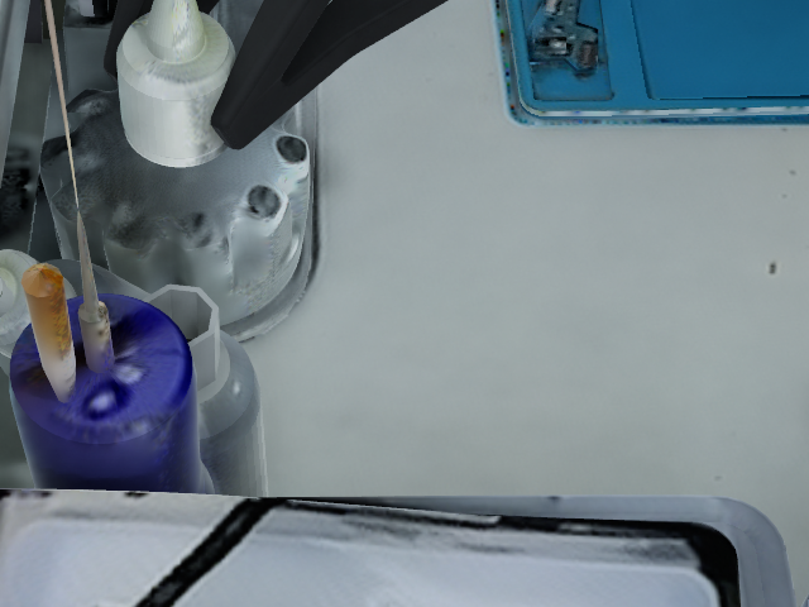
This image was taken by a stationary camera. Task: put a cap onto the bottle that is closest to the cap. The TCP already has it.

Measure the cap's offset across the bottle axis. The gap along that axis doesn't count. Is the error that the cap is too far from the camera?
Yes

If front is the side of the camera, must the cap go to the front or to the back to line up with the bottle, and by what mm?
To the front, 2.9 mm.

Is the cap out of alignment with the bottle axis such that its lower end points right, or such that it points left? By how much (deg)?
1 deg left

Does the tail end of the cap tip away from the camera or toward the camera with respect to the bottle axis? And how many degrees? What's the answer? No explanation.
1 deg away

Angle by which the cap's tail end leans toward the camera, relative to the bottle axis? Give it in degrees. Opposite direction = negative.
-1
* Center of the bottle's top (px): (178, 316)
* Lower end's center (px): (180, 124)
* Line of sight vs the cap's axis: 43 deg
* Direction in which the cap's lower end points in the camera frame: [-0.07, 0.61, 0.79]
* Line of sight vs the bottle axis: 37 deg
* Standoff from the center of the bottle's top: 59.1 mm
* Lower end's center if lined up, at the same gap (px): (169, 135)
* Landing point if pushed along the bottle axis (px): (188, 305)
